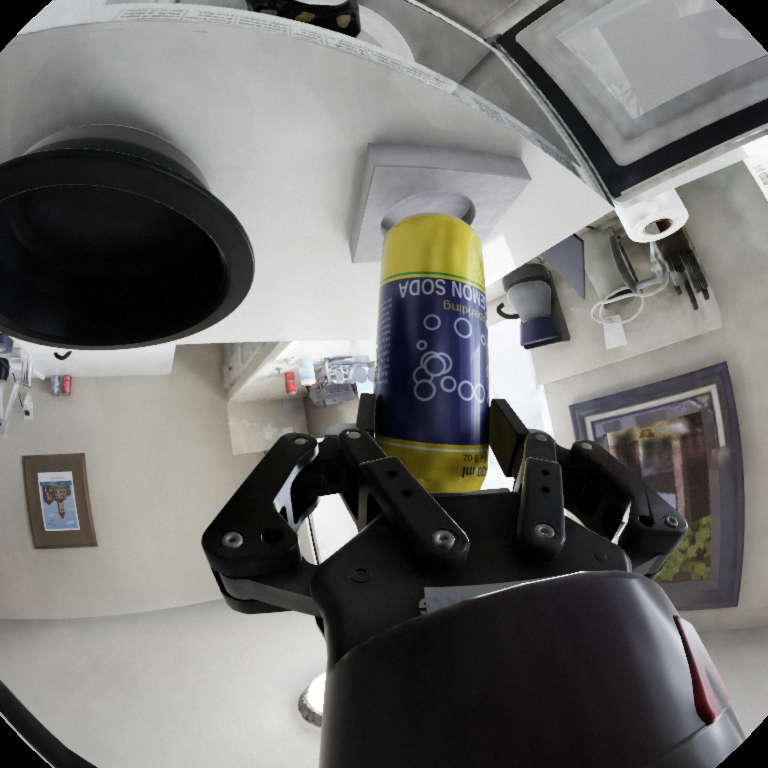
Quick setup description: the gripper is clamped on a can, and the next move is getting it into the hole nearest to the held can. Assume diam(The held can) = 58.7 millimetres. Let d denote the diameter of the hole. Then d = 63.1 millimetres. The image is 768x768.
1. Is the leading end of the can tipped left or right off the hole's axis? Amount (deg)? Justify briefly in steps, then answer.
Leading end at [431, 237]
50 mm back along its center line: [432, 312]
If it were straight, that would be at [452, 312]
The difference has a component of 19.4 px left
At about 1.83 px/mm, that's 19.4 / 1.83 = 10.6 mm
Its back end leans asin(10.6 / 50) = 12° that way, so its leading end points right
Answer: 12 deg right
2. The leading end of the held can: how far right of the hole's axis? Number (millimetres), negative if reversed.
-1.0
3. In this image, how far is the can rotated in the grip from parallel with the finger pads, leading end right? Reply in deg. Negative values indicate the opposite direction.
0
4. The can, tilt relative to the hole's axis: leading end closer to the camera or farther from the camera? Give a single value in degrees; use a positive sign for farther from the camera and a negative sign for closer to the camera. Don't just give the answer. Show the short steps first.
If it were straight, the can would be seen about 58° from end-on
It's seen about 54° from end-on
Its back end leans 58 - 54 = 4° closer to the camera, so its leading end points farther from the camera
Answer: 4
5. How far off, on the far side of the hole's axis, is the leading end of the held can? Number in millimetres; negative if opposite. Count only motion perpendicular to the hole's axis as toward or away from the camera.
-9.8
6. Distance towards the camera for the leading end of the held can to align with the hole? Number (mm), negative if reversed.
-9.8
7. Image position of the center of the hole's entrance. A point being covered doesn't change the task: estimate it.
[428, 221]
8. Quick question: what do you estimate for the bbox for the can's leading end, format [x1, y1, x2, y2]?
[389, 210, 474, 260]
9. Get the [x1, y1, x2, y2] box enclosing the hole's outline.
[380, 190, 475, 248]
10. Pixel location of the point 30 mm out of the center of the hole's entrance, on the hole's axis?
[440, 260]
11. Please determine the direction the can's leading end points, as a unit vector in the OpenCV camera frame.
[0.05, -0.98, 0.21]
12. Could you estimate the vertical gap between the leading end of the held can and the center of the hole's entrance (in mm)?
18.8
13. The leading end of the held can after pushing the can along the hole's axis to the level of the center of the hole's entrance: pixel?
[424, 214]
